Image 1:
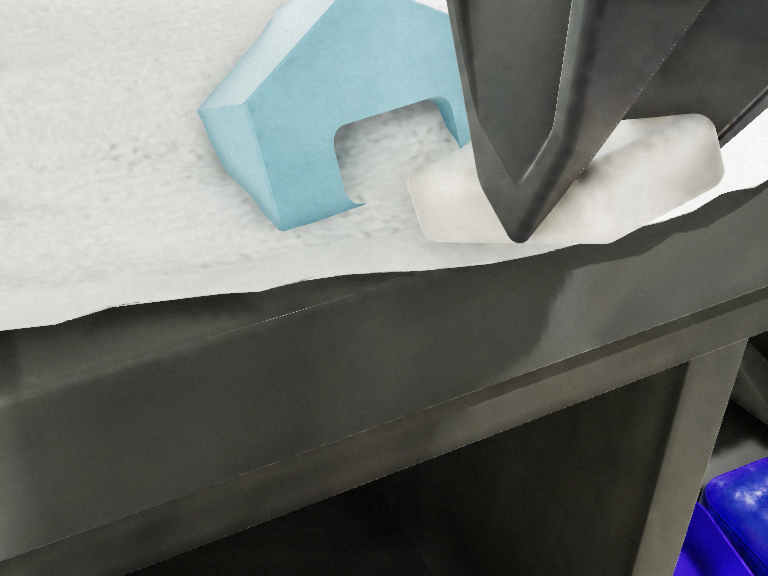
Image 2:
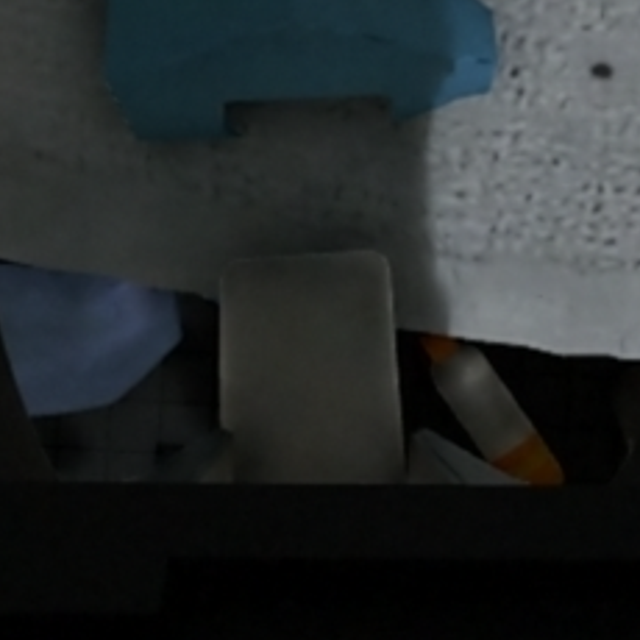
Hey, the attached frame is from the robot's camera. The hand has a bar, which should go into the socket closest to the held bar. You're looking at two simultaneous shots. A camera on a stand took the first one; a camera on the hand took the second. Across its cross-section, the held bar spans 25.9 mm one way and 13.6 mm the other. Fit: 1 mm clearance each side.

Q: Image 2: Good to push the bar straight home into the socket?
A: Not yet. Swing the bar's rear end 2.2° away from the camera, pivoting on its leading end. Roll it 3.5° clockwise, as seen from its rear end. Shift the bar 6.3 mm towards the camera. Then guide it straight in.

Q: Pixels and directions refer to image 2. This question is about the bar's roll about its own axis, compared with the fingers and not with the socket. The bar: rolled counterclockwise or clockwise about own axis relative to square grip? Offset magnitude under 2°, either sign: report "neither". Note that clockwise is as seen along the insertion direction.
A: counterclockwise
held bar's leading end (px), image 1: [465, 183]
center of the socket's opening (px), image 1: [399, 149]
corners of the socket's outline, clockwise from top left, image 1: [328, 129], [448, 92], [465, 167], [349, 208]
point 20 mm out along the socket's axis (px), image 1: [455, 147]
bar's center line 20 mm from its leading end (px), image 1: [535, 180]
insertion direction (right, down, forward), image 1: [-0.48, -0.11, 0.87]
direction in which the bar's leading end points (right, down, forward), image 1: [-0.49, -0.07, 0.87]
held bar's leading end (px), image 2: [306, 262]
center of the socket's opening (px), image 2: [306, 116]
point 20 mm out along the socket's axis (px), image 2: [309, 240]
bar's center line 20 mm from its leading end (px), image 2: [312, 397]
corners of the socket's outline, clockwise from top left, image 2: [213, 101], [394, 93], [392, 130], [224, 137]
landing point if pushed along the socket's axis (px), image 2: [303, 131]
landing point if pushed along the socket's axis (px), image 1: [404, 181]

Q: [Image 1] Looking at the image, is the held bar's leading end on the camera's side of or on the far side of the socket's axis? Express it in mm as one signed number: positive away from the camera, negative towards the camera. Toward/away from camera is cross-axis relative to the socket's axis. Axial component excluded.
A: 1.1

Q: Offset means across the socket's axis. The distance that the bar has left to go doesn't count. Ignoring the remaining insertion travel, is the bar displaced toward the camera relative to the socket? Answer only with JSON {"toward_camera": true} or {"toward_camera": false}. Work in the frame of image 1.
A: {"toward_camera": false}
